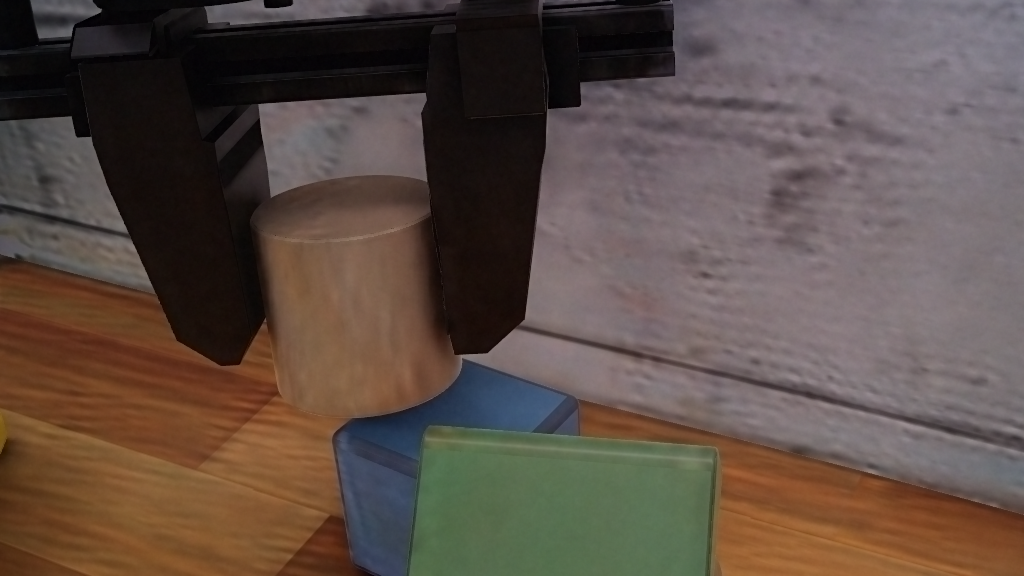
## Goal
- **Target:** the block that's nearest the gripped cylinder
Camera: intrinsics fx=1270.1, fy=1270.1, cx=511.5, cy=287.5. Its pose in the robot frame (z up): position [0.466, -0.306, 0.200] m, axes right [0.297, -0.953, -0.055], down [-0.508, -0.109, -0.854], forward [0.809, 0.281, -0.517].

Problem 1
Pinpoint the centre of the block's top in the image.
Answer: (456, 413)
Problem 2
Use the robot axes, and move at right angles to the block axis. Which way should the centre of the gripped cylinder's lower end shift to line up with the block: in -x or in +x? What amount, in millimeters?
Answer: +x, 3.6 mm
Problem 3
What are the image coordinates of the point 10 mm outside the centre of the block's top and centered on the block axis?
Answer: (451, 363)
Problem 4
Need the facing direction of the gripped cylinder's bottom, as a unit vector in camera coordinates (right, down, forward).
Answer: [0.08, 0.92, 0.39]
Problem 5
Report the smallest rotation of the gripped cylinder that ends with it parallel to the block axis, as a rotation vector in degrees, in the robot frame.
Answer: [4, -7, 0]
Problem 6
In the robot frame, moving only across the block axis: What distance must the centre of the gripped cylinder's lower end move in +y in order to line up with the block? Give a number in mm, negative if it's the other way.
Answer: -12.4
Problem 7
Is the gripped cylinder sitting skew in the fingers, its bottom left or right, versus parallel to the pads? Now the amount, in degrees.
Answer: Right, 0.1 deg
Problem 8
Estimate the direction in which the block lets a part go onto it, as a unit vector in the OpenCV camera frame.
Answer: [0.05, 0.85, 0.52]
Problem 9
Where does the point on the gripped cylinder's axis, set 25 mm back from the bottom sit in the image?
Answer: (350, 227)
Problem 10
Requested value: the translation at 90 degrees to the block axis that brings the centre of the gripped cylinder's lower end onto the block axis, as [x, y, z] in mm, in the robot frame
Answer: [3.6, -12.4, 0.0]
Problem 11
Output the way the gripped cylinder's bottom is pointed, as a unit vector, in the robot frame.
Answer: [-0.13, -0.07, -0.99]
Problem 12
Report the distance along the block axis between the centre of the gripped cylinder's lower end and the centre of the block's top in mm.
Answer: 8.2 mm
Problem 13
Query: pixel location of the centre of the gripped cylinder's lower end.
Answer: (370, 375)
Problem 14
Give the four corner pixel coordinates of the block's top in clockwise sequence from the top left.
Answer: (327, 434), (432, 345), (581, 393), (483, 494)
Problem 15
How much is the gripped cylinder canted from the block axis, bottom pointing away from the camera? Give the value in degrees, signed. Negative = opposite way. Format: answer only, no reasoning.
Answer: -8.3
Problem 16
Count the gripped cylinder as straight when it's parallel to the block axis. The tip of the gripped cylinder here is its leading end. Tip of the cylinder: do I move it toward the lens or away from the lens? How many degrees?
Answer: Away from the lens, 8.3°
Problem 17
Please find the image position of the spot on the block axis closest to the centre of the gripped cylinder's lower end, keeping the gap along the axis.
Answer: (451, 372)
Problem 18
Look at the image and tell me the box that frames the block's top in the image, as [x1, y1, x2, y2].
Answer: [327, 345, 581, 494]
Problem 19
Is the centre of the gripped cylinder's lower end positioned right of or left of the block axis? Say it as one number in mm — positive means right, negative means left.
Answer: -12.8
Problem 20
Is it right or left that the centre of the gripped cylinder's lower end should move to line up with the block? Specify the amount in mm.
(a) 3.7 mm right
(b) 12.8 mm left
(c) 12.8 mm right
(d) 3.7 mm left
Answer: c
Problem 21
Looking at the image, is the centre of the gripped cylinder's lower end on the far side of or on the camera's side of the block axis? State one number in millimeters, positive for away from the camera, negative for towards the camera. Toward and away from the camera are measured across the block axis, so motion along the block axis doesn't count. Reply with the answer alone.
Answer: 2.0
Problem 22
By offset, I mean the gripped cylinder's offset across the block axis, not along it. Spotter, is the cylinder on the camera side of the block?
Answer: No
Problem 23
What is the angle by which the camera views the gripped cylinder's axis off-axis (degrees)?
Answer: 63.9 deg
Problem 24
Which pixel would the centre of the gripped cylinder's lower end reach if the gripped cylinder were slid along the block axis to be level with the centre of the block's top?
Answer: (376, 416)
